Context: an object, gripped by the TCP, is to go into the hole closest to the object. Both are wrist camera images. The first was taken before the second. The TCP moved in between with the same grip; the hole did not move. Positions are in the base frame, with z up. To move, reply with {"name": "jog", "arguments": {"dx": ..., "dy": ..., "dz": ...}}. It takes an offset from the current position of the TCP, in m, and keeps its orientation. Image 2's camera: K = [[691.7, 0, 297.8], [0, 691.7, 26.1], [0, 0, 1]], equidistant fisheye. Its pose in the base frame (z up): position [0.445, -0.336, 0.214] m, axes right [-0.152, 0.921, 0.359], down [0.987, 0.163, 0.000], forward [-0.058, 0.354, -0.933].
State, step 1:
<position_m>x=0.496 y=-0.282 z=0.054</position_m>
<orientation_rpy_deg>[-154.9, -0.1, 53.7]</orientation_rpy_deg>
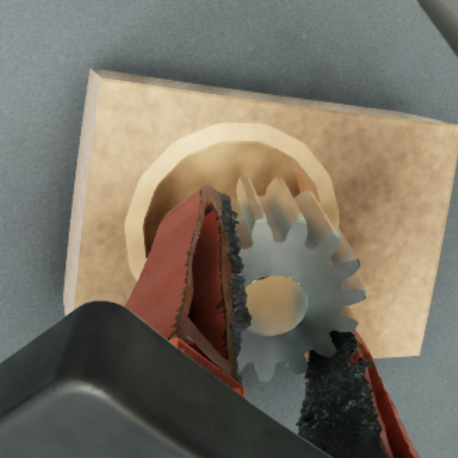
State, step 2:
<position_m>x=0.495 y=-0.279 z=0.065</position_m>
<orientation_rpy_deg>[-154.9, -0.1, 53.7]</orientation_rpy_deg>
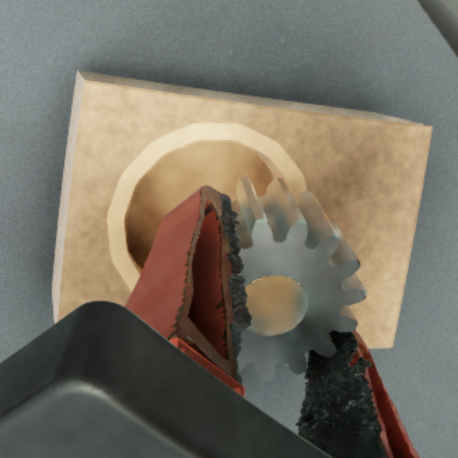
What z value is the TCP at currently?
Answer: 0.065 m
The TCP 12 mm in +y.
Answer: {"name": "jog", "arguments": {"dx": 0.000, "dy": 0.012, "dz": 0.000}}
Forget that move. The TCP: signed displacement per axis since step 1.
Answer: x=-0.001 y=0.003 z=0.011
